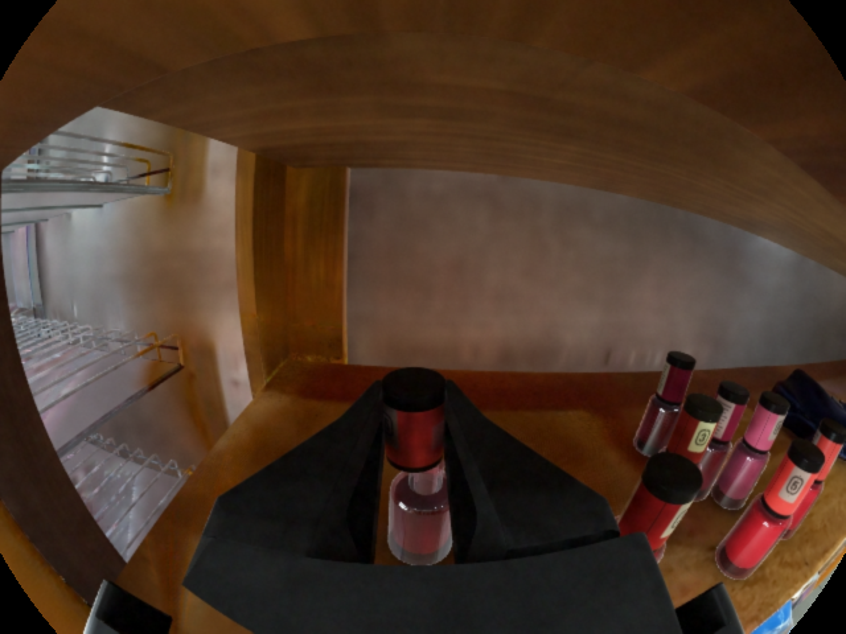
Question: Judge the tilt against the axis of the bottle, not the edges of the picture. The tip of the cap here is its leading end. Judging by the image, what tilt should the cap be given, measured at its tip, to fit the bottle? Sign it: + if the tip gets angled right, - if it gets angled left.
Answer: -3°

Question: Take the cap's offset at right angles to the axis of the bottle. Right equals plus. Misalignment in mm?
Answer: -5 mm

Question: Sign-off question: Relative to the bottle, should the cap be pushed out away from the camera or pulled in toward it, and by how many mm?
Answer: In toward the camera, 2 mm
